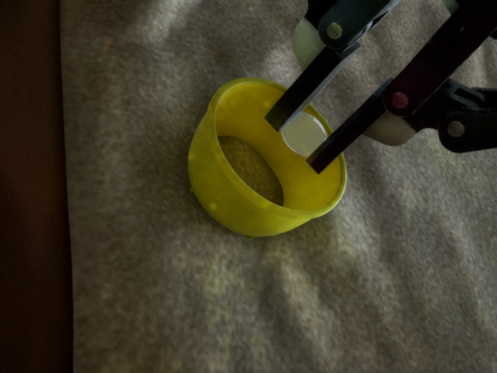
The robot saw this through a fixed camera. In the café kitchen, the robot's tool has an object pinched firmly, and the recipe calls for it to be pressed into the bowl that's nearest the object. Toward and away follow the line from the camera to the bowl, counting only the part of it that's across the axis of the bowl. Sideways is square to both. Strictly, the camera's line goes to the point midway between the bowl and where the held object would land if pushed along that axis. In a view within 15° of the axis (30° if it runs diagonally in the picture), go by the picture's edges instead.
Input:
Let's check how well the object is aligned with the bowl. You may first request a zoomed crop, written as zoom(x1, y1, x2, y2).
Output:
zoom(150, 10, 440, 300)
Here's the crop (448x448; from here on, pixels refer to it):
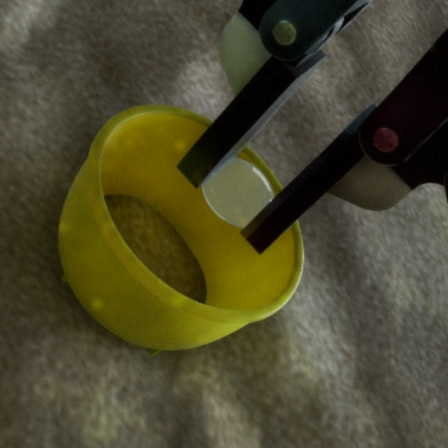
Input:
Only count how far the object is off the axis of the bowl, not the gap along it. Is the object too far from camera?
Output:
Yes
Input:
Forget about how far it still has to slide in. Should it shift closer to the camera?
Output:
Yes
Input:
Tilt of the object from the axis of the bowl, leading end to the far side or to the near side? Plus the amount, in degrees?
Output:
Far side, 1.7°
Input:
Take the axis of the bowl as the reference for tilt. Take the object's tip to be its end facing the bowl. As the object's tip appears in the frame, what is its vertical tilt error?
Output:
Tip tilted down
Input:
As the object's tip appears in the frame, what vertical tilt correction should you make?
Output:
Tip tilted up
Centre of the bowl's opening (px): (203, 206)
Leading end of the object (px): (231, 199)
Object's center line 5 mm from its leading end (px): (242, 187)
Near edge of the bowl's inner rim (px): (143, 262)
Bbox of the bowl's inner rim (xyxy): [101, 111, 296, 308]
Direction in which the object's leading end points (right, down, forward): [-0.48, 0.50, 0.72]
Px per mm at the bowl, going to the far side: 2.8
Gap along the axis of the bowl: 2.5 mm
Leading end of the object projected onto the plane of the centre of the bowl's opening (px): (225, 204)
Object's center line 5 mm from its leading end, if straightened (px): (243, 187)
